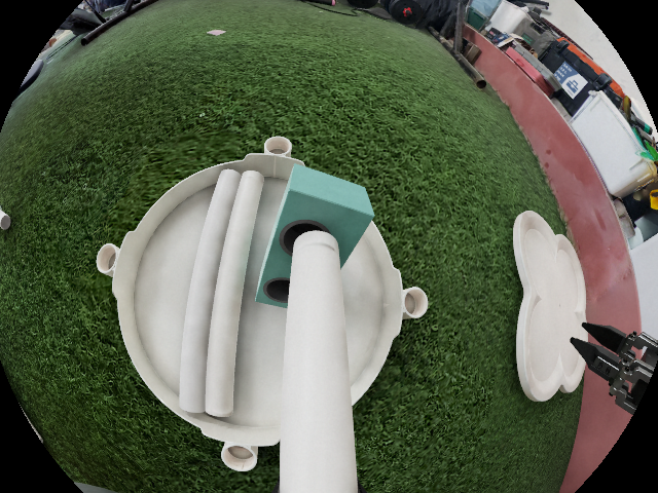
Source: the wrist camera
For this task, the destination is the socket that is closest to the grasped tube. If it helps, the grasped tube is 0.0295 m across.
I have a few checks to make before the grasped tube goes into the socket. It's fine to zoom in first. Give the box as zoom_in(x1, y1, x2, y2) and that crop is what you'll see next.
zoom_in(220, 150, 440, 370)
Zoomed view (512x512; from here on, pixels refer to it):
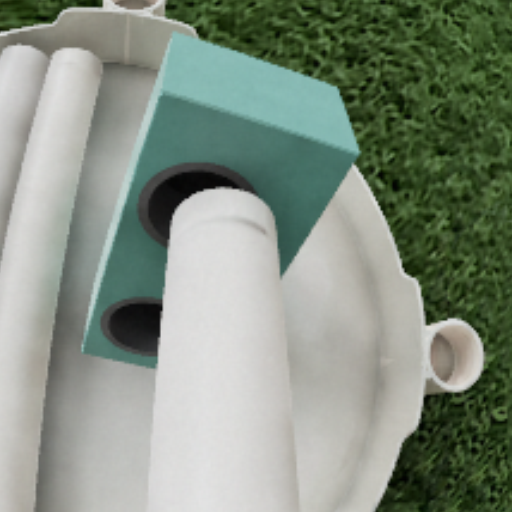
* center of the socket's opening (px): x=198, y=212
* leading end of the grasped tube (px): x=223, y=227
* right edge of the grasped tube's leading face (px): x=275, y=229
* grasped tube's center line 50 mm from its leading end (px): x=222, y=380
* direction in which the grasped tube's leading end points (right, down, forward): [-0.03, -0.67, 0.74]
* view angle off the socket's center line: 41 deg
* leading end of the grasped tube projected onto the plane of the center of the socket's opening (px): x=223, y=211

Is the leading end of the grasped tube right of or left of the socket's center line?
right

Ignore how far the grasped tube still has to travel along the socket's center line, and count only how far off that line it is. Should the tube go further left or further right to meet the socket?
left
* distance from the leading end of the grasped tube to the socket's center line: 7.2 mm
